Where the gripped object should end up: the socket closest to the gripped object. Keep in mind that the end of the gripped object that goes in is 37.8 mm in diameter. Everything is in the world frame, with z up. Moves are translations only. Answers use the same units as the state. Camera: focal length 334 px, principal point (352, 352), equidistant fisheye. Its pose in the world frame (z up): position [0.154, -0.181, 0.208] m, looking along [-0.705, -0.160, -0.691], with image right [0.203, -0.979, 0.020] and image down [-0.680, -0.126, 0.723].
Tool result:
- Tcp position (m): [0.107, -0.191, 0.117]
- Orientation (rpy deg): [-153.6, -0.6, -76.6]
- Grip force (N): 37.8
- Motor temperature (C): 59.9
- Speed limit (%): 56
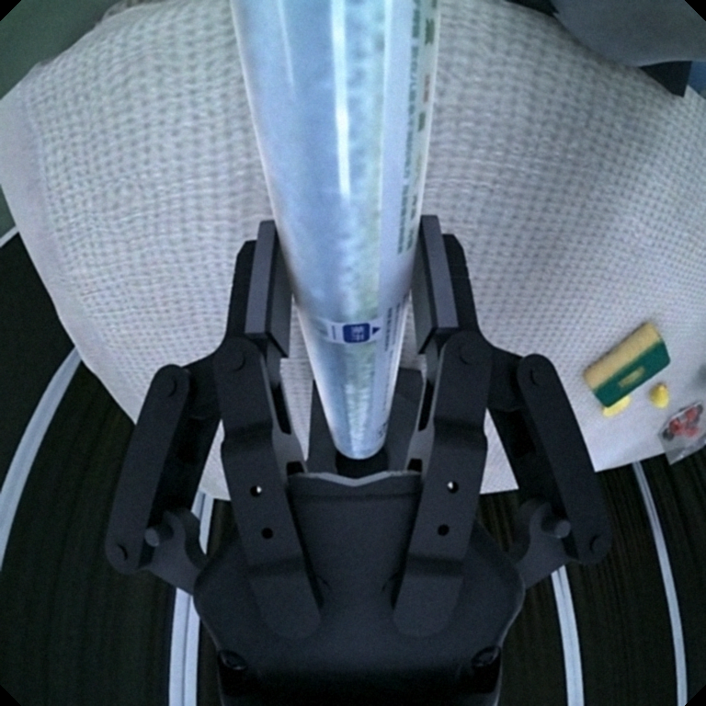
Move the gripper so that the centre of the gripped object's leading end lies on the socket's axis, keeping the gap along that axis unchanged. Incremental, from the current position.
[-0.006, -0.003, 0.017]
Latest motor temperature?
59.9 C
